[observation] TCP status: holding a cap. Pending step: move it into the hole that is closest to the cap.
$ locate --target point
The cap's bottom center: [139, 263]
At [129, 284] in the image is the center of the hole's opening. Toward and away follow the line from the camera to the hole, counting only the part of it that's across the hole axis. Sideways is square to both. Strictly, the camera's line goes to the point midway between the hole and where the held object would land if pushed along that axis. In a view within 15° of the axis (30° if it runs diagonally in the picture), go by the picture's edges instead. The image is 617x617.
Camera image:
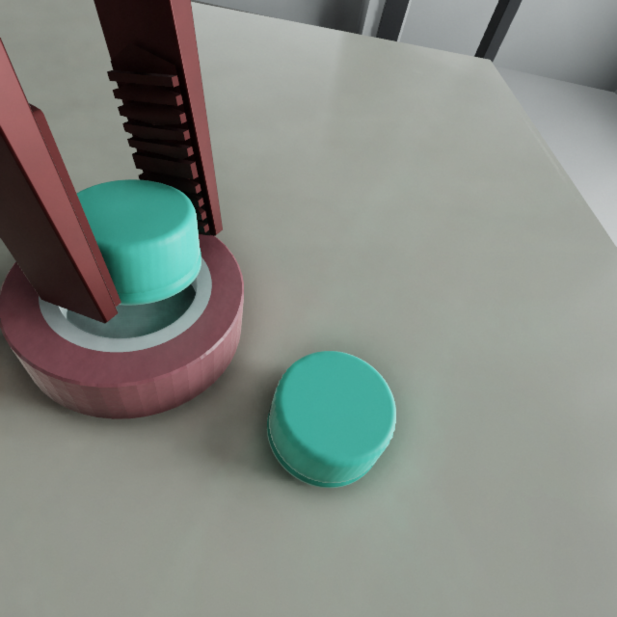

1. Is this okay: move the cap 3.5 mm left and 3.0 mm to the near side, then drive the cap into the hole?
Not yet. Swing the cap's back end 8° to the near side, pivoting on its bottom. Then make that move, and guide it straight in.
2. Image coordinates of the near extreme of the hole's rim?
[140, 336]
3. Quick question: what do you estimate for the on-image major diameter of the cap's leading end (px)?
129 px
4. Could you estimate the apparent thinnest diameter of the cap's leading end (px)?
75 px
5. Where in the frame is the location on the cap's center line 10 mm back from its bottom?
[133, 232]
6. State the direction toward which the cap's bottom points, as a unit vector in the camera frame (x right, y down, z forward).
[-0.12, 0.71, 0.69]
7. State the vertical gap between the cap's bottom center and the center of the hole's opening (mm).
4.5 mm
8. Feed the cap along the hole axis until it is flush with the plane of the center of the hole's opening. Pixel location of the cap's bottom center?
[141, 274]
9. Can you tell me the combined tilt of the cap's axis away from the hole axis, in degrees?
8°
